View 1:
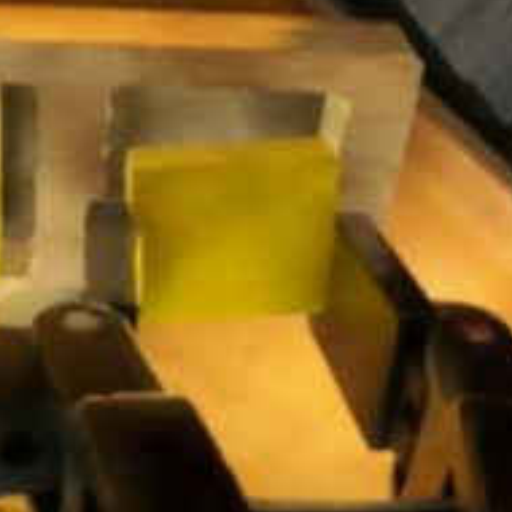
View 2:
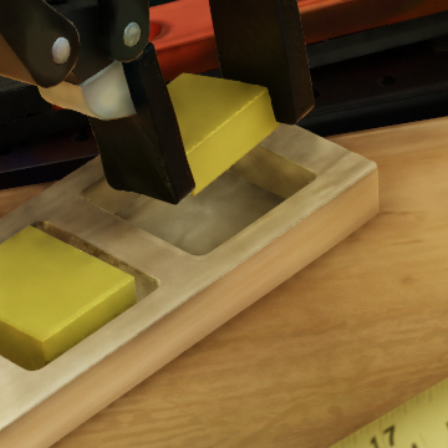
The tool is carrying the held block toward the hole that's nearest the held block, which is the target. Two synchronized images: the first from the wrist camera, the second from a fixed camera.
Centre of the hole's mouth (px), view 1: [219, 190]
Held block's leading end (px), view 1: [225, 218]
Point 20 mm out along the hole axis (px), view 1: [237, 260]
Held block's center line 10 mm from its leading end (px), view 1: [234, 243]
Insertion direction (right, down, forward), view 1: [0.02, -0.52, 0.85]
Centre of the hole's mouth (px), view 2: [198, 185]
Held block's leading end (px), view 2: [194, 153]
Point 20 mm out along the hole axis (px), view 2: [192, 110]
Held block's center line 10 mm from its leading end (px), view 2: [183, 114]
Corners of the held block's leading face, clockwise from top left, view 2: [105, 181], [193, 112], [282, 125], [194, 197]
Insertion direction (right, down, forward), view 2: [0.10, 0.80, 0.60]
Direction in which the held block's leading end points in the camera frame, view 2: [0.25, 0.84, 0.48]
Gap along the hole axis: 9 mm
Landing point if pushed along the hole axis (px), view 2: [196, 186]
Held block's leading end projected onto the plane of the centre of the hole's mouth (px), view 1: [217, 189]
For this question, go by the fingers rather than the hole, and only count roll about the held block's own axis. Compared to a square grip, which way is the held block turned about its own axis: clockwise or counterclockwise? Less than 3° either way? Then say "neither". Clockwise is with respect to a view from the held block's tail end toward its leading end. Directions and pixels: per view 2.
Counterclockwise
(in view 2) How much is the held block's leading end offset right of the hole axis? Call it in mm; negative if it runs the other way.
0
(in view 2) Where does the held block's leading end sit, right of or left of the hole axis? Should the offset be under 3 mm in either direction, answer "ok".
ok
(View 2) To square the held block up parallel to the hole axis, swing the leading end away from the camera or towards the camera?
Away
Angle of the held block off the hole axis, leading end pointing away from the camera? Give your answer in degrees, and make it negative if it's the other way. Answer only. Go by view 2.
-7
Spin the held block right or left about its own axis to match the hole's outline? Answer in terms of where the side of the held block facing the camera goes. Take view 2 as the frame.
Left
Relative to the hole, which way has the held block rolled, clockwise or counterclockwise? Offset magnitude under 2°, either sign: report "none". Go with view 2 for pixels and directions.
Counterclockwise
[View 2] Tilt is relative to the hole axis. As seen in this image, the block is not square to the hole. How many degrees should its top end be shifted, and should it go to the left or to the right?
9 degrees, to the right
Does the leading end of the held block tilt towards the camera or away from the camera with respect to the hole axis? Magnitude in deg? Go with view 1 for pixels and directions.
11° away
